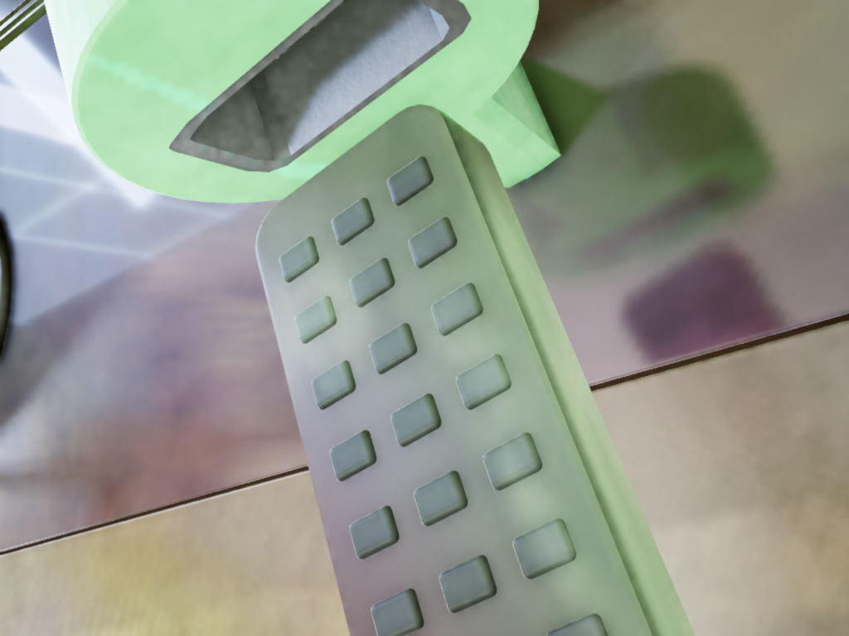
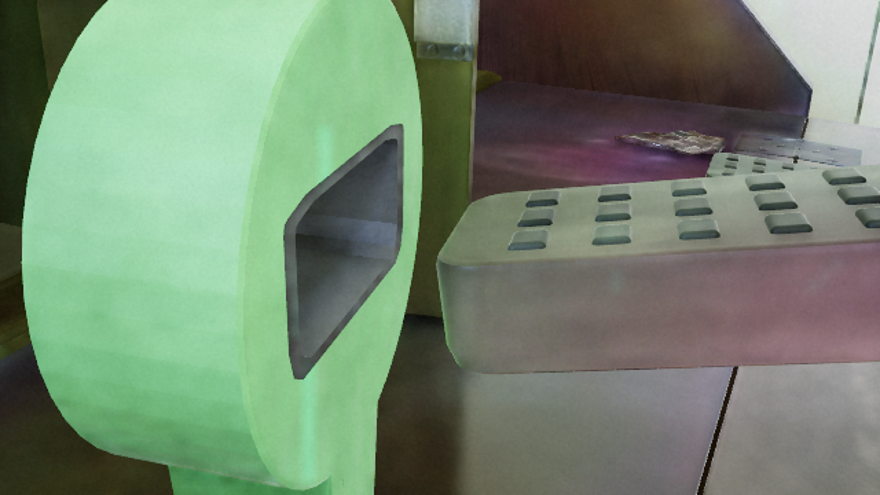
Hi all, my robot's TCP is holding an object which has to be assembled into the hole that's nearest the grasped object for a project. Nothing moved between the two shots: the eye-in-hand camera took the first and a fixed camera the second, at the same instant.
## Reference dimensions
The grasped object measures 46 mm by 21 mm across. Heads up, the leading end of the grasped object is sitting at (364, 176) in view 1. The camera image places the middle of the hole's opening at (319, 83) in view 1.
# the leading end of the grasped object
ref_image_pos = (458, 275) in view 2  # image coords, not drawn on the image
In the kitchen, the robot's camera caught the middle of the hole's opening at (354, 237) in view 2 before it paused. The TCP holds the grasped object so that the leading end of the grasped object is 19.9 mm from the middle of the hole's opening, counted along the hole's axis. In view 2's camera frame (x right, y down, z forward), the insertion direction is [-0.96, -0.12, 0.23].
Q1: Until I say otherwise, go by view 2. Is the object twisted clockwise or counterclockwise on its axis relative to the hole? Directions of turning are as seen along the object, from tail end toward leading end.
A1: clockwise
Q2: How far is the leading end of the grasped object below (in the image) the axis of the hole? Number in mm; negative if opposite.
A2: 4.4
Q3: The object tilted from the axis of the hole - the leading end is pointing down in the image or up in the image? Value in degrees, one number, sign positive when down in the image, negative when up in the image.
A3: 11
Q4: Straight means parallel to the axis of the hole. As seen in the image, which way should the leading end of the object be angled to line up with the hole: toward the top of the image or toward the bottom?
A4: top
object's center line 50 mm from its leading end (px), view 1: (441, 408)
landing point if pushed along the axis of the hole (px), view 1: (333, 90)
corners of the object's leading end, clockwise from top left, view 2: (470, 197), (481, 287), (444, 370), (429, 260)
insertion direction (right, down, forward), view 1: [-0.32, -0.90, 0.29]
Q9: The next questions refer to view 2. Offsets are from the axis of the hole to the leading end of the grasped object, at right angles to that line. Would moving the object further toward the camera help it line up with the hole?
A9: Yes
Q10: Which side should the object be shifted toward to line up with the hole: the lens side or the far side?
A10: the lens side
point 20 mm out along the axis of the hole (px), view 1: (350, 171)
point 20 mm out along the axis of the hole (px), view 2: (461, 251)
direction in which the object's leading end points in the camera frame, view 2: [-0.97, 0.06, 0.22]
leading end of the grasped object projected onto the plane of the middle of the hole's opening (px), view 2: (353, 261)
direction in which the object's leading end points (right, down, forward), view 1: [-0.29, -0.84, 0.46]
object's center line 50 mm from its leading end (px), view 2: (752, 258)
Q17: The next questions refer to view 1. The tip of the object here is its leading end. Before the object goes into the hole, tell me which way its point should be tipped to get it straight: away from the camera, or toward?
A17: Toward
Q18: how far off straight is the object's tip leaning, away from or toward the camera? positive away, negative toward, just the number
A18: +11°
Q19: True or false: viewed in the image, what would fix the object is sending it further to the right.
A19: False
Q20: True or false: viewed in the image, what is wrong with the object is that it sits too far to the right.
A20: True
